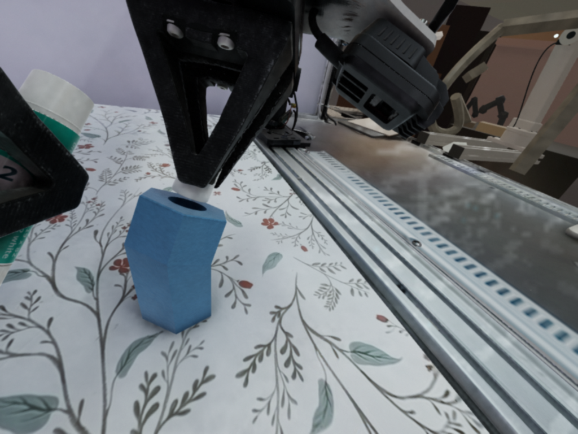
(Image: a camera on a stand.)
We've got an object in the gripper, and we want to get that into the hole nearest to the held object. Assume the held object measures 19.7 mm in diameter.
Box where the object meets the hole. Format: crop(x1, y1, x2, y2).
crop(130, 160, 230, 260)
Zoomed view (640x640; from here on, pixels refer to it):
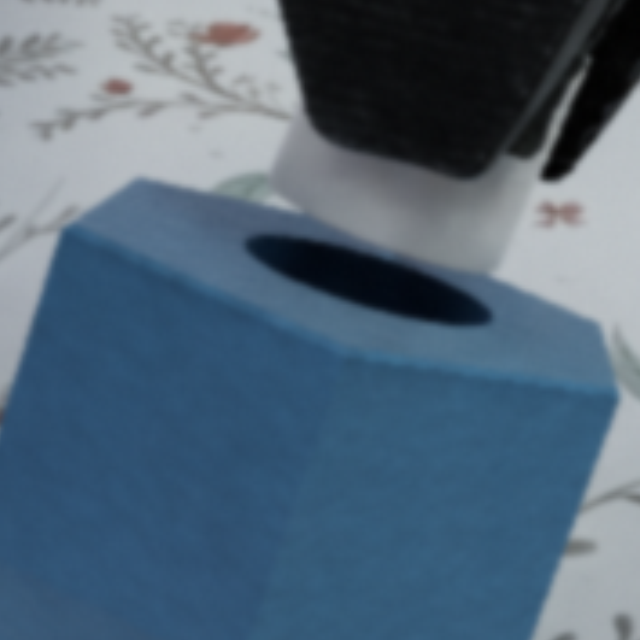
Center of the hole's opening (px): [372, 280]
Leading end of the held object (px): [386, 224]
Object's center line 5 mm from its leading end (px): [409, 171]
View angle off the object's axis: 79 deg

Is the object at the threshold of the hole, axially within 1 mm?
No
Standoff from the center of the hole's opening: 5 mm
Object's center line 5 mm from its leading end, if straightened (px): [405, 169]
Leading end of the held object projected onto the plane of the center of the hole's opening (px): [368, 278]
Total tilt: 4 deg
